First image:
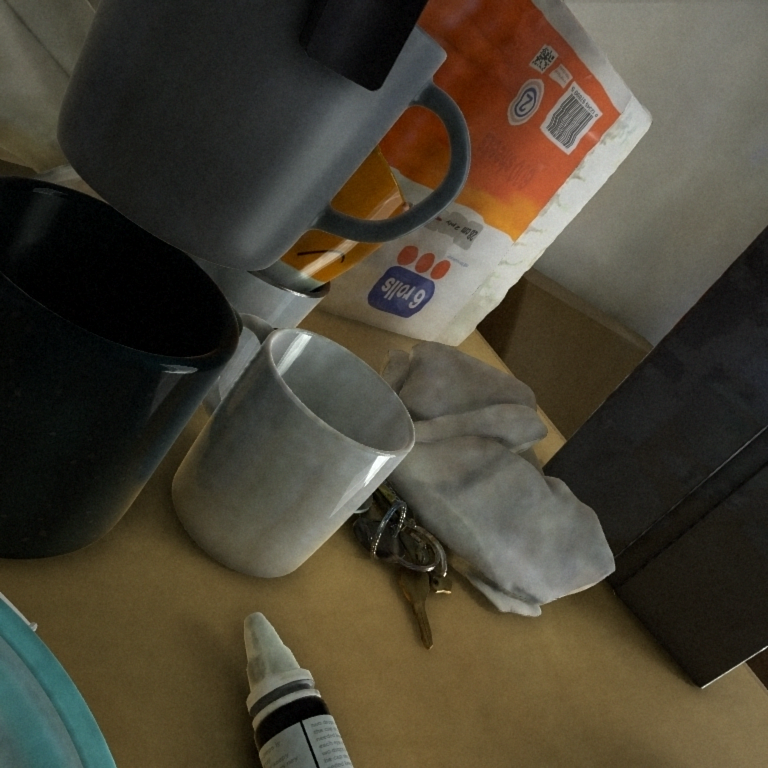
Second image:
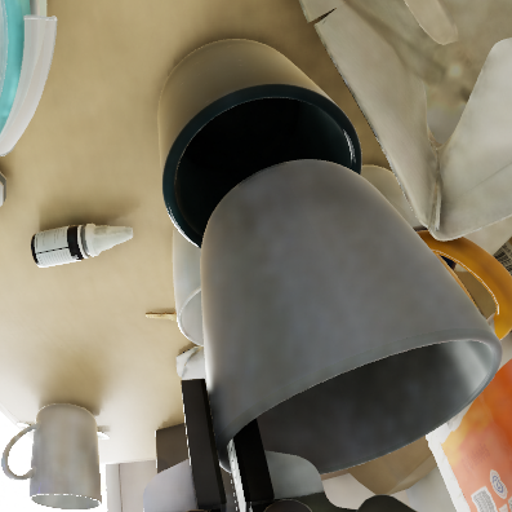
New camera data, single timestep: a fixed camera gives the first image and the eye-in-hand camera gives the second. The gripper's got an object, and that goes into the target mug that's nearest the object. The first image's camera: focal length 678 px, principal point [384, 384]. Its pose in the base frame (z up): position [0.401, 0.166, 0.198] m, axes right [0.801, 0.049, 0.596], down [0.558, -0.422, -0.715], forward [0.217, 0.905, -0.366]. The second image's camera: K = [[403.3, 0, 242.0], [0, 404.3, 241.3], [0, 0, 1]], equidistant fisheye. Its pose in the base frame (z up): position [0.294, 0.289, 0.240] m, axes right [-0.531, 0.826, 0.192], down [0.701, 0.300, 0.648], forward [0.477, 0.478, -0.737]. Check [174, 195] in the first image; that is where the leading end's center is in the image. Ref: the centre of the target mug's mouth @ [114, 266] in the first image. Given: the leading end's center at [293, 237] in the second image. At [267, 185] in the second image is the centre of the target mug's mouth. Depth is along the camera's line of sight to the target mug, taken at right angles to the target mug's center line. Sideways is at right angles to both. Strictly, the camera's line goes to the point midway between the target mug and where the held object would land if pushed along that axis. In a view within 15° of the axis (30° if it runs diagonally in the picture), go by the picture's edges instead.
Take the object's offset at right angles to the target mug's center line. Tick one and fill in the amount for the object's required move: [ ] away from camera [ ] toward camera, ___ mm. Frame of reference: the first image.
Toward camera, 6.2 mm
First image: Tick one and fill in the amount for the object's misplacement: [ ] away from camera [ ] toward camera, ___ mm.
Away from camera, 6.2 mm
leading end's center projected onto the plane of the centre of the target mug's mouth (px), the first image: [132, 266]
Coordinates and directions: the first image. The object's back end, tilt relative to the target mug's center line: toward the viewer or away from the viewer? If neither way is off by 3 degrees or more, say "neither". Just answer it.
neither
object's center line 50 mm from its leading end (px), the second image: [333, 335]
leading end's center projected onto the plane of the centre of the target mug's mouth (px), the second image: [275, 197]
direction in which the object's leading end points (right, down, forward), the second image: [-0.18, -0.65, 0.74]
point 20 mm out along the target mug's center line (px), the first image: [142, 216]
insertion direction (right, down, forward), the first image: [-0.60, 0.71, 0.37]
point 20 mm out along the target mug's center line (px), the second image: [279, 212]
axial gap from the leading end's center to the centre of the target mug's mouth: 29.5 mm
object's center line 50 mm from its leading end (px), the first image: [257, 57]
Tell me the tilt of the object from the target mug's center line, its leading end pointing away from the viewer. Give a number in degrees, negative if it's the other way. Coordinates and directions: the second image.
0.4
